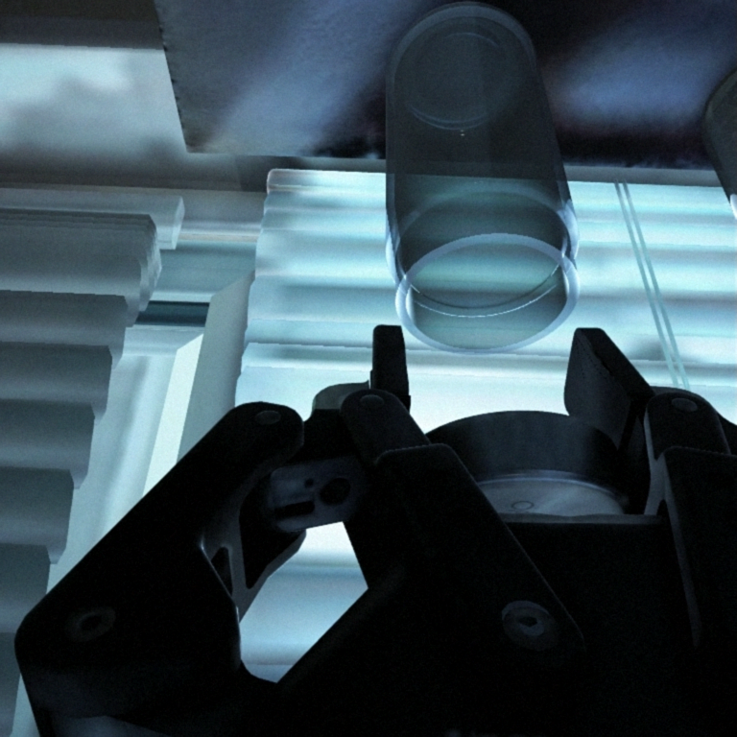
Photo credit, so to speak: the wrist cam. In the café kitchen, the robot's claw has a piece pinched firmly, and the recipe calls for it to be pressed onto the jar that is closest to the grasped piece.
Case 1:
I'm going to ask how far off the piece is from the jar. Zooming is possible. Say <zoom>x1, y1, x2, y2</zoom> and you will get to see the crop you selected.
<zoom>290, 180, 700, 590</zoom>
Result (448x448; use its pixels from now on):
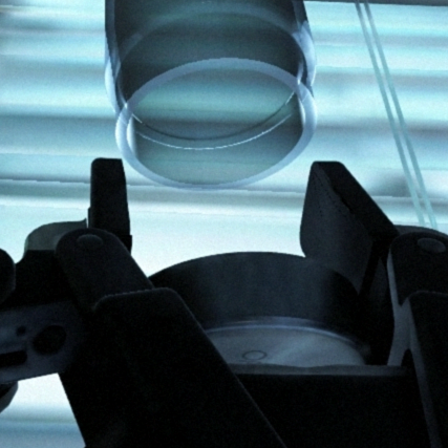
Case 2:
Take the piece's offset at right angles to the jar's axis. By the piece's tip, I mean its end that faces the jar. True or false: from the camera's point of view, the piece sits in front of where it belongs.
False
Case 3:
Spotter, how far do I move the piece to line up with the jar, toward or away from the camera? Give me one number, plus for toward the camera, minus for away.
+19.1 mm
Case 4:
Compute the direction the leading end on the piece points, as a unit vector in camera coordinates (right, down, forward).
[0.01, -0.82, 0.58]
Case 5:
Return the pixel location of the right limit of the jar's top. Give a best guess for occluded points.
(318, 118)
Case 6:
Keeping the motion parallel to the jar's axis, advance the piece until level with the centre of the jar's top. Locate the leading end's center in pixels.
(222, 190)
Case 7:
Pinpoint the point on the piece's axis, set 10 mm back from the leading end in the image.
(241, 360)
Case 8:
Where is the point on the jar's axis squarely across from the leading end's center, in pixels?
(229, 259)
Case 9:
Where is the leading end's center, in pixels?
(235, 311)
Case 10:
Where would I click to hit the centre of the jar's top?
(214, 132)
